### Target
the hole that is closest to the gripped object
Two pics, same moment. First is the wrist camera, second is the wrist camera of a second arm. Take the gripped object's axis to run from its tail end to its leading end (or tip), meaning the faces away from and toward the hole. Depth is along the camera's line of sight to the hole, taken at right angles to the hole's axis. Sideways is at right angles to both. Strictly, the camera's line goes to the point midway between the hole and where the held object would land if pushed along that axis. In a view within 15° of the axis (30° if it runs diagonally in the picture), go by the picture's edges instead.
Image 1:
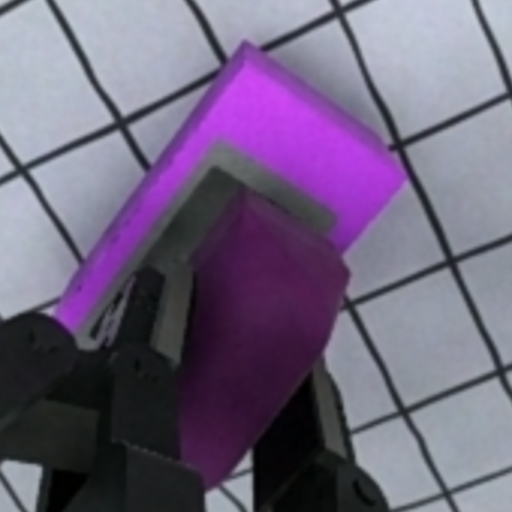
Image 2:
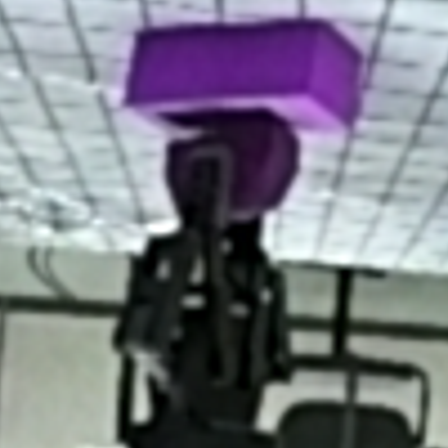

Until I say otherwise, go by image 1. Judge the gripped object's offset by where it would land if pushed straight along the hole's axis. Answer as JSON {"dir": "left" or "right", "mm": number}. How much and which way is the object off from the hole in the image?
{"dir": "right", "mm": 8}
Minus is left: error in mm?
8 mm
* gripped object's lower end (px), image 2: (232, 139)
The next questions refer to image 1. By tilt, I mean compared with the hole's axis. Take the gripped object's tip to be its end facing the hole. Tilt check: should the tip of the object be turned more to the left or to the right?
right
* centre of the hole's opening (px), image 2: (223, 118)
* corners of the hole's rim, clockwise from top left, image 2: (151, 111), (266, 105), (296, 126), (184, 131)
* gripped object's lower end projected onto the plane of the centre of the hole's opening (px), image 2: (235, 123)
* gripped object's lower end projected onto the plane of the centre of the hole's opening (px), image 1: (223, 291)
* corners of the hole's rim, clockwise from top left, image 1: (214, 162), (315, 229), (179, 391), (84, 334)
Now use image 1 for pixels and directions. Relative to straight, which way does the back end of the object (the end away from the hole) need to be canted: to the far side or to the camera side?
Far side
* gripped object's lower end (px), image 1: (222, 307)
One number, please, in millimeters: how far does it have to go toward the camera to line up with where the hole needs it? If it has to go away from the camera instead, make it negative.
+2 mm
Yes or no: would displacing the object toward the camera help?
Yes
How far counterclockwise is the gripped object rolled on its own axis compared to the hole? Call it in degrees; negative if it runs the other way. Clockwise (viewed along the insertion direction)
1
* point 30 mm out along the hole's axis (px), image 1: (187, 353)
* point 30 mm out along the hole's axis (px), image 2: (214, 180)
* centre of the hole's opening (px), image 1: (196, 283)
